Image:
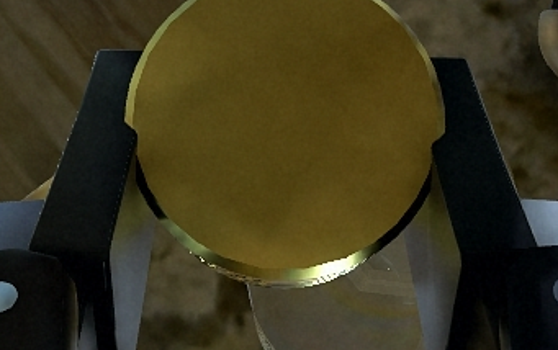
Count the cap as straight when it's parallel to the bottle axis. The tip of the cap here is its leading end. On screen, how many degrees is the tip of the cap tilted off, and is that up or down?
5°, up
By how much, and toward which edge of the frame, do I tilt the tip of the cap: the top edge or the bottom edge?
5° toward the bottom edge
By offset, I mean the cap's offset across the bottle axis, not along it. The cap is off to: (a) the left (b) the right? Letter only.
a
